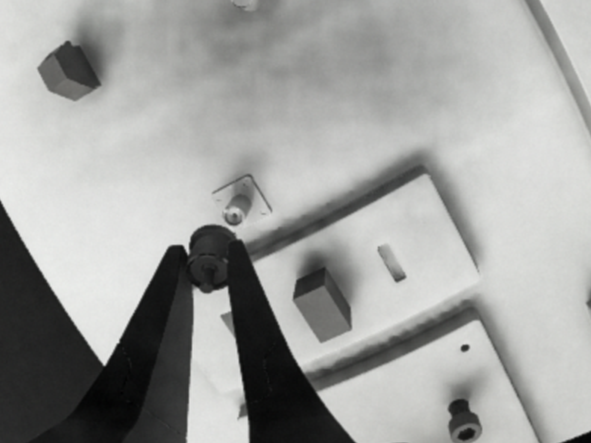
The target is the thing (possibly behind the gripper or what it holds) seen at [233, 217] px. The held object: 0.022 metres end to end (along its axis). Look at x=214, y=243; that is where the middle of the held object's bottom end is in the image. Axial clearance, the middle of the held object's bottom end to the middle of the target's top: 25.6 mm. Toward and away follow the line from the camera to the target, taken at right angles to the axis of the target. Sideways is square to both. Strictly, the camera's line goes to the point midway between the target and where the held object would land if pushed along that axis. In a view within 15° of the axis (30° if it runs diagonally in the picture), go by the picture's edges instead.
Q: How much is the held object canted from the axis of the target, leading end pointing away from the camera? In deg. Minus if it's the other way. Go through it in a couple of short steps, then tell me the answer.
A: Leading end at x=214, y=243
20 mm back along its center line: x=207, y=284
If it were straight, that would be at x=197, y=270
The difference has a component of 7.8 px further from the camera
At about 3.16 px/mm, that's 7.8 / 3.16 = 2.5 mm
Its rear end leans asin(2.5 / 20) = 7° that way, so its leading end points nearer to the camera
=> -7
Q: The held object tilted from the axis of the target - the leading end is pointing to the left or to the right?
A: left
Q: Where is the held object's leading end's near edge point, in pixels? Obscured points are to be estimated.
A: x=225, y=226
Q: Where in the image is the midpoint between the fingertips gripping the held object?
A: x=207, y=251
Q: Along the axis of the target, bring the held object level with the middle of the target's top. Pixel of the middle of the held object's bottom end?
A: x=231, y=216
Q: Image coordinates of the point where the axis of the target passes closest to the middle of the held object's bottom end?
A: x=216, y=244
